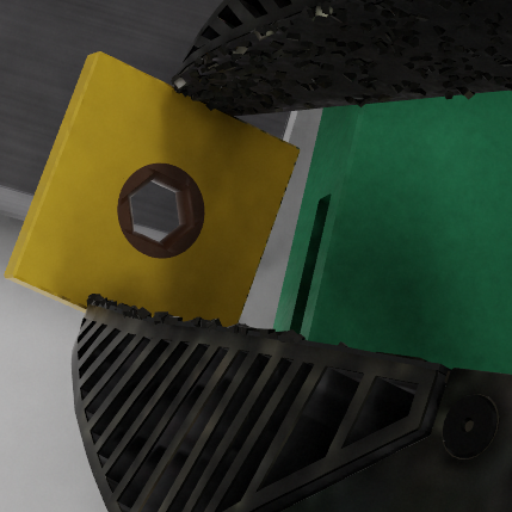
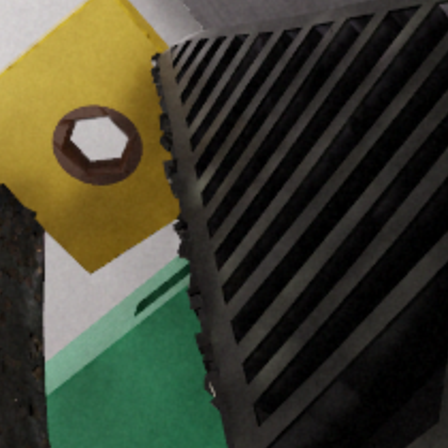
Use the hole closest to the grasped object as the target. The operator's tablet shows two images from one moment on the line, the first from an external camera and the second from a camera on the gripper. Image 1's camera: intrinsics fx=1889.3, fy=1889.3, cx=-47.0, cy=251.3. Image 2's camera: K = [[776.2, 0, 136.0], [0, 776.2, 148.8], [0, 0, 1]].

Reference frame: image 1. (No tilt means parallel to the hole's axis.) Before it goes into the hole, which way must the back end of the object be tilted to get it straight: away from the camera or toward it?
The back end must be tilted 8° away from the camera.

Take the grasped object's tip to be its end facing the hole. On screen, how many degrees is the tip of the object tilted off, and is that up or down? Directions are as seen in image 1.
7°, down

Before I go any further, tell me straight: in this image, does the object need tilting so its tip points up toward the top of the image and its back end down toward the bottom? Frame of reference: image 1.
Yes

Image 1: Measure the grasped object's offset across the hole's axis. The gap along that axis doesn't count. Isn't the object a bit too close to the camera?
Yes

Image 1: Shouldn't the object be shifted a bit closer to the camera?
No

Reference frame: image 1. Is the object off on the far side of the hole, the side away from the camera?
No

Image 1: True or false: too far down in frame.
False

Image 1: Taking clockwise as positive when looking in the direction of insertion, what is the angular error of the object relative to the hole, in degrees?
6°

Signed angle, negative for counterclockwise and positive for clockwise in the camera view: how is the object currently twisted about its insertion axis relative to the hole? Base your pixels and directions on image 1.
6°

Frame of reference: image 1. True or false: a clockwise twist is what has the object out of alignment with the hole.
True
